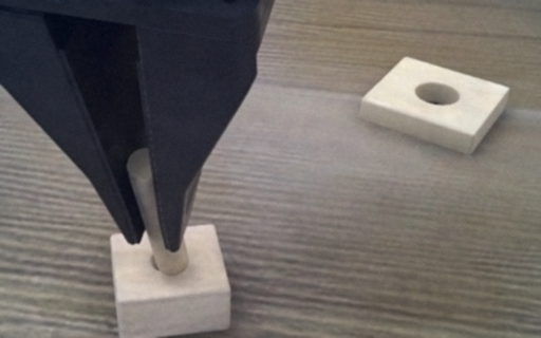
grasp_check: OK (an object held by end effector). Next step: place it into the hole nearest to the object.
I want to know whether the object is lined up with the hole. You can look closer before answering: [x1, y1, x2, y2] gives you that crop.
[130, 210, 240, 320]
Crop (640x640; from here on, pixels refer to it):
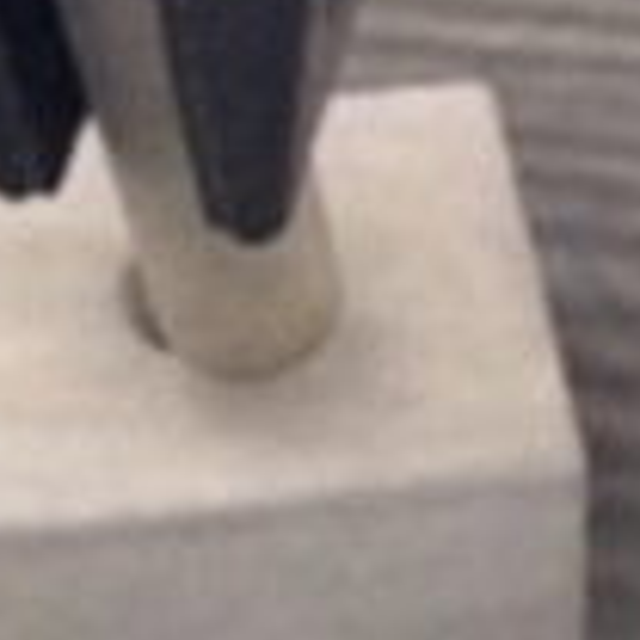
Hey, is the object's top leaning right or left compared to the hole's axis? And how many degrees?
Left, 7°
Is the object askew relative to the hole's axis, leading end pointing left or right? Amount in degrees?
Right, 7°
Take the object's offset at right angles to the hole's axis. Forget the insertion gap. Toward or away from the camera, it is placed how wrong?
Too much toward the camera
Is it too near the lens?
Yes
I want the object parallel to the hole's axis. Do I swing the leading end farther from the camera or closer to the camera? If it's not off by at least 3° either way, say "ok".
Closer
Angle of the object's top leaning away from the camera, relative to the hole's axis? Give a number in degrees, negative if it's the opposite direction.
-20
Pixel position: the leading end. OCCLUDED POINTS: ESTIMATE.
(252, 303)
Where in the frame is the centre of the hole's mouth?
(226, 286)
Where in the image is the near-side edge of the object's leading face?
(258, 387)
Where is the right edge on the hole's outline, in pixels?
(330, 282)
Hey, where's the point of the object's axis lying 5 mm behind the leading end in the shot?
(237, 253)
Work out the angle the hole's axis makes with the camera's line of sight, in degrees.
49°
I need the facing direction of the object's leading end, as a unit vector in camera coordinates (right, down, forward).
[0.04, 0.56, 0.83]
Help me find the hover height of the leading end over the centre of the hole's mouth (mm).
2.4 mm
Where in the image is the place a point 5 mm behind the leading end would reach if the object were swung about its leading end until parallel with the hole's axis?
(250, 222)
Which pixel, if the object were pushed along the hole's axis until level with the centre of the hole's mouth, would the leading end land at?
(252, 342)
